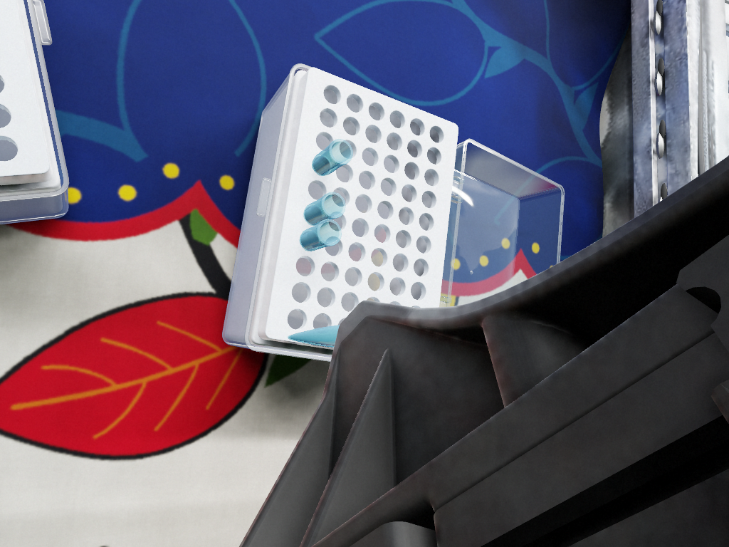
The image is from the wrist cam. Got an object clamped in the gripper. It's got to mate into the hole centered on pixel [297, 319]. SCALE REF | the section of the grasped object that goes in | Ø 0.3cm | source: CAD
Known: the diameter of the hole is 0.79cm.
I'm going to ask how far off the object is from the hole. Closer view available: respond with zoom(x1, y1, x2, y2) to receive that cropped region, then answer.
zoom(230, 290, 340, 400)
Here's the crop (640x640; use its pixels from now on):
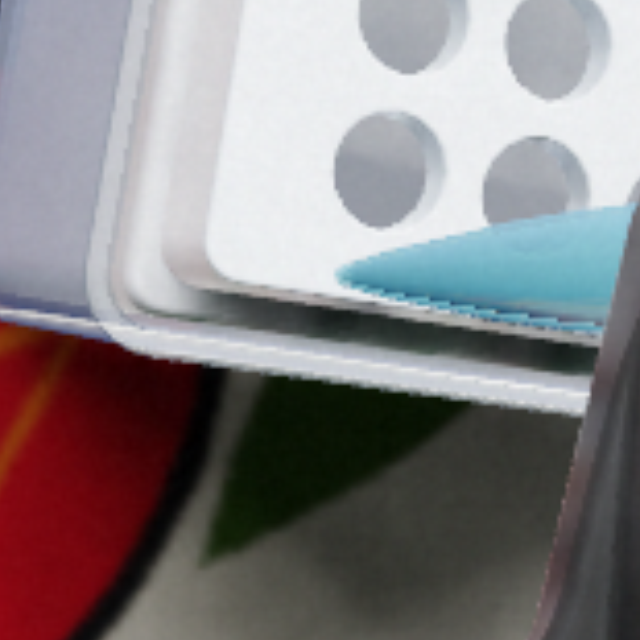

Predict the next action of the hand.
Shift the object 6.7 mm toward the top of the picture and 4.3 mm further from the camera. Then push it straight in.
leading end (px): (345, 275)
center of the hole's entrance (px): (391, 171)
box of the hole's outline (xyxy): [335, 112, 446, 231]
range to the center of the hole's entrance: 20.6 cm
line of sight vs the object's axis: 19.9°
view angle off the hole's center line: 20.2°
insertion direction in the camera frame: [-0.46, 0.10, 0.88]

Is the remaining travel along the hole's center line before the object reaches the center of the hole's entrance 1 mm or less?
no
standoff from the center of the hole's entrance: 3.4 mm
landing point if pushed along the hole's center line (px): (328, 274)
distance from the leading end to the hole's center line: 8.0 mm
